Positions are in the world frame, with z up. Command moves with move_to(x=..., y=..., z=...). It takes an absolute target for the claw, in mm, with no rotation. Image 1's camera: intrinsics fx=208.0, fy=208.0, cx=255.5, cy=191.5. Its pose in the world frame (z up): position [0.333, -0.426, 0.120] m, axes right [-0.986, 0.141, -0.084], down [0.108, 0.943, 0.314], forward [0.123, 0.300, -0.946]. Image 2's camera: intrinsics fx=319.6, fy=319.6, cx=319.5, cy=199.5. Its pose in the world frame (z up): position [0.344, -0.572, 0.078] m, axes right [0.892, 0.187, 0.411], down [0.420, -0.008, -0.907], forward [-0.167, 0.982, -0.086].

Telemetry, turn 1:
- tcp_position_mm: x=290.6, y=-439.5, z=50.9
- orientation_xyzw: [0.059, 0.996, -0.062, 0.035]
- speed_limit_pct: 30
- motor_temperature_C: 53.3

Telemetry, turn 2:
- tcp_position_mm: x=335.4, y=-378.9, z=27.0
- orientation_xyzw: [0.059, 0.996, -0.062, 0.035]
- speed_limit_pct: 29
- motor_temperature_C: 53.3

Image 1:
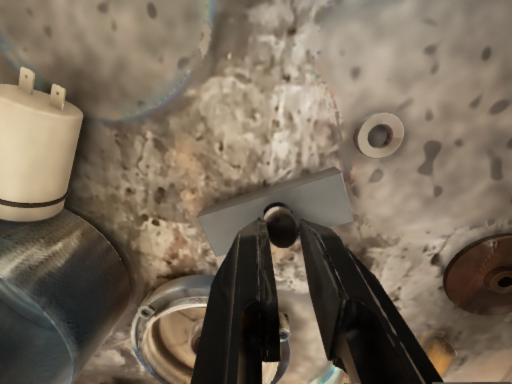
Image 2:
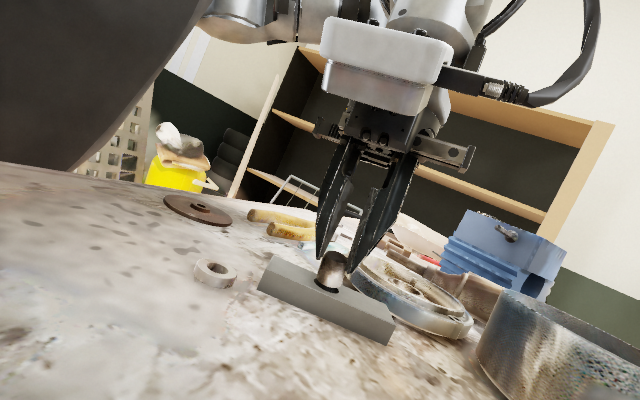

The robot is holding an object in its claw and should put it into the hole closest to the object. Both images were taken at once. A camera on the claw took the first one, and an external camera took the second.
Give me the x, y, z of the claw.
x=335.4, y=-378.9, z=27.0

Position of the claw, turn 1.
x=290.6, y=-439.5, z=50.9

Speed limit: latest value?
29%

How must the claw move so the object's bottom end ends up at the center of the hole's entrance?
move_to(x=335.5, y=-379.7, z=23.4)
